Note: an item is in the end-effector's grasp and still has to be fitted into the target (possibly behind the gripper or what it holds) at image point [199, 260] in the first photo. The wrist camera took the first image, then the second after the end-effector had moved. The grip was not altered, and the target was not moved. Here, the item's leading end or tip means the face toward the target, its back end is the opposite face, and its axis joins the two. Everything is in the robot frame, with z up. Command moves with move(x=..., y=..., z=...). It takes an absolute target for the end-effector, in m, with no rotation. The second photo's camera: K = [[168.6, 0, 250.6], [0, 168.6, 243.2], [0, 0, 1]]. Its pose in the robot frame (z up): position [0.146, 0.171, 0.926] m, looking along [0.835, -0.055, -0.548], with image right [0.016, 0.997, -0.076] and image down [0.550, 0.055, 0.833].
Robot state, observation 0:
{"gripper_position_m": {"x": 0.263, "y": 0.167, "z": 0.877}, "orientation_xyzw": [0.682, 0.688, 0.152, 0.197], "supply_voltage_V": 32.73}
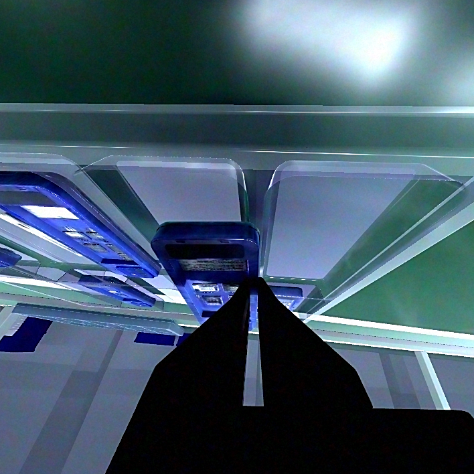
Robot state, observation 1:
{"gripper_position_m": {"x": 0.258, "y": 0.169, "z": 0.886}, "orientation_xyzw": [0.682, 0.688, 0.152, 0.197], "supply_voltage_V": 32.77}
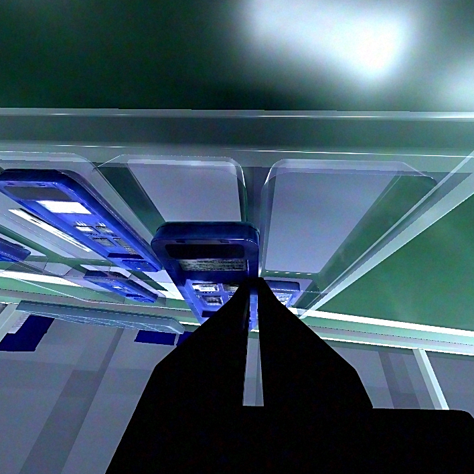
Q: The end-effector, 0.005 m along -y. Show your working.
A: Now at {"x": 0.258, "y": 0.169, "z": 0.886}
Move by {"x": 0.000, "y": -0.005, "z": 0.000}
x: 0.258 + 0.000 = 0.258
y: 0.169 - 0.005 = 0.164
z: 0.886 + 0.000 = 0.886
Final answer: move(x=0.258, y=0.164, z=0.886)

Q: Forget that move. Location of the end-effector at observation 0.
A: {"x": 0.263, "y": 0.167, "z": 0.877}
